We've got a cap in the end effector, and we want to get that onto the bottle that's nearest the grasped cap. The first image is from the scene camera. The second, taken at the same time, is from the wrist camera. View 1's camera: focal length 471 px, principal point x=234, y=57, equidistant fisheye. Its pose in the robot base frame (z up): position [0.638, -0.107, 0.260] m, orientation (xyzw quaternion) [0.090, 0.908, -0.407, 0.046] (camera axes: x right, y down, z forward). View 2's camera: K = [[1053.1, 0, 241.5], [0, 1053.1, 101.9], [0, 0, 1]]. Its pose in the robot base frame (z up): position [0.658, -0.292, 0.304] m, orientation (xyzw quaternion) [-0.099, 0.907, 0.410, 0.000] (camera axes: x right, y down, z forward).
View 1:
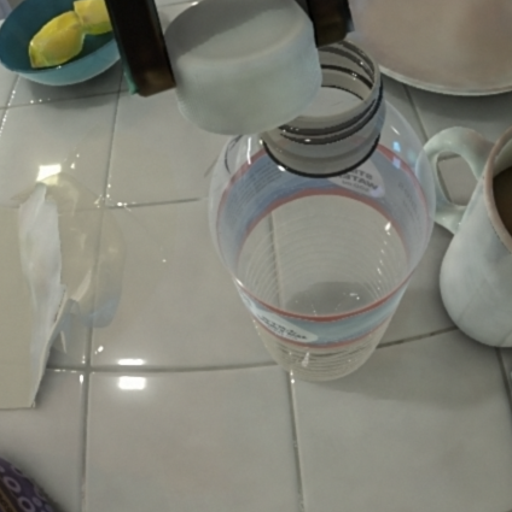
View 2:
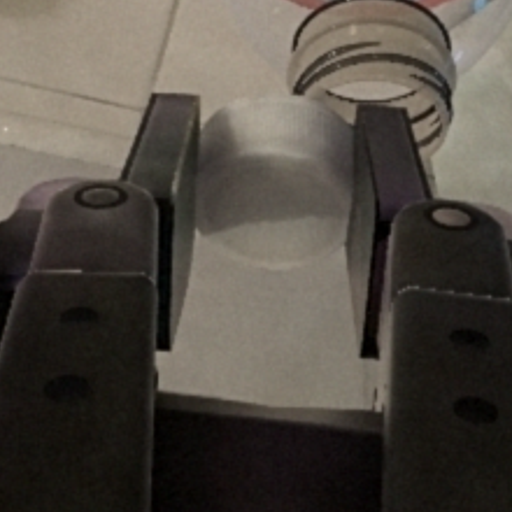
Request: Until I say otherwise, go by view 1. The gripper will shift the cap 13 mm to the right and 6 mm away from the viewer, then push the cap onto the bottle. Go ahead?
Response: No. Swing the cap's rear end 2° to the right and 7° toward the viewer, pivoting on its leading end. Then make that move, and slide it straight on.
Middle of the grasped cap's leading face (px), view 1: x=248, y=84
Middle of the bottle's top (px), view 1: x=318, y=71
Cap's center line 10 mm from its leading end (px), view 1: x=238, y=37
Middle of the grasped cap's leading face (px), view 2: x=278, y=155
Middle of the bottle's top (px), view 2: x=370, y=129
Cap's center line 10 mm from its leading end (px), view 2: x=274, y=202
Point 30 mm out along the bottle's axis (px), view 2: x=371, y=295
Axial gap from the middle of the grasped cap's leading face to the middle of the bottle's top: 5 mm
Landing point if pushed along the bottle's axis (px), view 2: x=280, y=131
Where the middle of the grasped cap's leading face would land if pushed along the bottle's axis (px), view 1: x=252, y=103

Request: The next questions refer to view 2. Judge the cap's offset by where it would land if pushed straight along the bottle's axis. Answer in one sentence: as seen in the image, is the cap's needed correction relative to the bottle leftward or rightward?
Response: Its needed correction is rightward.

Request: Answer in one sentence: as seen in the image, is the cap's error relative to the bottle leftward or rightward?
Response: Its error is leftward.
